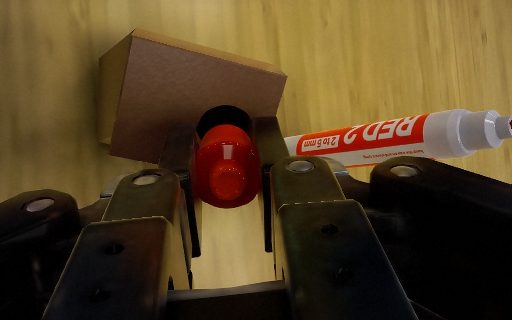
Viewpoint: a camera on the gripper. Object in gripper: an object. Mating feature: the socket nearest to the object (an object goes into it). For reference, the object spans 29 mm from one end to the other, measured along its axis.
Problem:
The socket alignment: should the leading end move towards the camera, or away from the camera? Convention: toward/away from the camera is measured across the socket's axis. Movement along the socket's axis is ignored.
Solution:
Towards
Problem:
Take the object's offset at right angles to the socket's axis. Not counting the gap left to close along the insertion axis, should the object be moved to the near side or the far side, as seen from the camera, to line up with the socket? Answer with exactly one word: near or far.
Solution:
near
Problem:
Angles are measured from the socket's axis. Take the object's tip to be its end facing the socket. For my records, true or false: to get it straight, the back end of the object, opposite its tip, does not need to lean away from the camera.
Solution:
False
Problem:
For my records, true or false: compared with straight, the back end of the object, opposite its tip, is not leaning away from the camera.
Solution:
True
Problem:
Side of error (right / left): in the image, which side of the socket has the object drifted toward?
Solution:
Left
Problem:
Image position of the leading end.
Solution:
(226,149)
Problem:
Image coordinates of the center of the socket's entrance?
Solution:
(225,133)
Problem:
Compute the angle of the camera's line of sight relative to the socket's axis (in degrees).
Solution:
19 degrees
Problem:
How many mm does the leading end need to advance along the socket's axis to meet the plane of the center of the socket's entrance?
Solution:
3.5 mm
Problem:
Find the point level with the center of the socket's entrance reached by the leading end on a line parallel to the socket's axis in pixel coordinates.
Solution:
(225,145)
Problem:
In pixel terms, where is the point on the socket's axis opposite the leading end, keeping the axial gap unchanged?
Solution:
(226,137)
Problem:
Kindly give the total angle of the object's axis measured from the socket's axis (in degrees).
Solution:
6 degrees
